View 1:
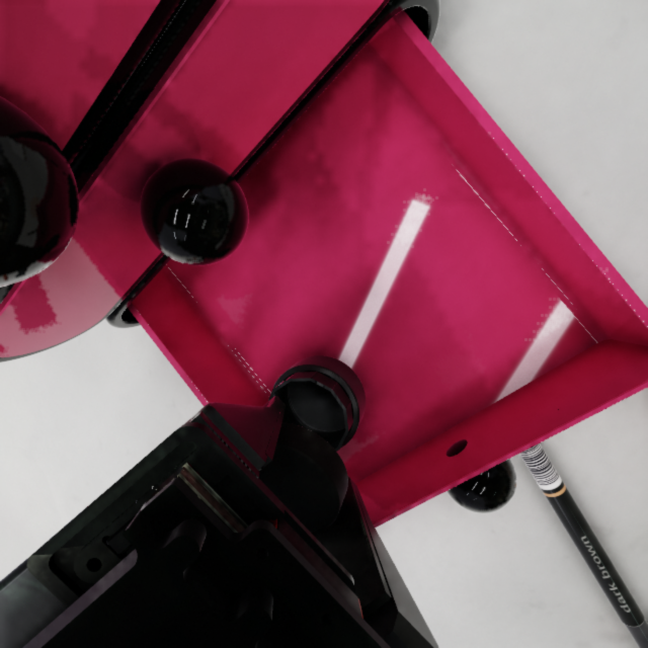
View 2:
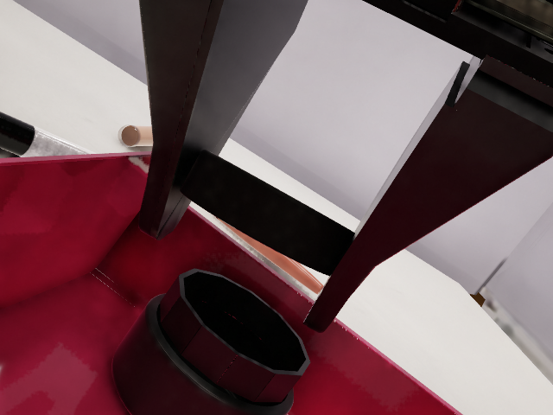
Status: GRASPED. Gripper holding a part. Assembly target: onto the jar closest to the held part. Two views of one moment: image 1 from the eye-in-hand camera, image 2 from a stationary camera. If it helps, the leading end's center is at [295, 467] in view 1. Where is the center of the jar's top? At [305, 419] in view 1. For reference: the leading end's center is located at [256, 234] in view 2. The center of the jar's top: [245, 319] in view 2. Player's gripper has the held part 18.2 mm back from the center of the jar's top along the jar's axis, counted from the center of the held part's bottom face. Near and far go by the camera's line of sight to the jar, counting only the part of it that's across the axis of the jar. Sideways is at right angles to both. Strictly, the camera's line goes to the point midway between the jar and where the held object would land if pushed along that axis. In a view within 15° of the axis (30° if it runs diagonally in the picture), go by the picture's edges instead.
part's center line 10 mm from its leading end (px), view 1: [285, 484]
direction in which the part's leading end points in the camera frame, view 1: [0.33, -0.40, 0.85]
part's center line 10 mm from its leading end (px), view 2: [275, 201]
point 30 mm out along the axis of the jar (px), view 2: [312, 228]
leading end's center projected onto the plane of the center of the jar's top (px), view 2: [219, 286]
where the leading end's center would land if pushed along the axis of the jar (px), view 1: [309, 446]
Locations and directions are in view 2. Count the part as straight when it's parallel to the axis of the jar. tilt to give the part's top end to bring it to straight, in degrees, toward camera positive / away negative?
+11°
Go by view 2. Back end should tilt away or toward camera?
toward
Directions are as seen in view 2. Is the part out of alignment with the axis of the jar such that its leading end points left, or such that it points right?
right
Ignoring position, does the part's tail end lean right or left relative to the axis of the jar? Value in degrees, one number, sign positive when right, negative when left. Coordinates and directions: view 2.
-7
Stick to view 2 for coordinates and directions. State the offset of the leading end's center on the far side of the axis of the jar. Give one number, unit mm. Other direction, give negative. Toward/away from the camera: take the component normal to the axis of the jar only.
+8.2
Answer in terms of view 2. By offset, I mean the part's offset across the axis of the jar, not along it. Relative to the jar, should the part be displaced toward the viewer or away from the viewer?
Toward the viewer
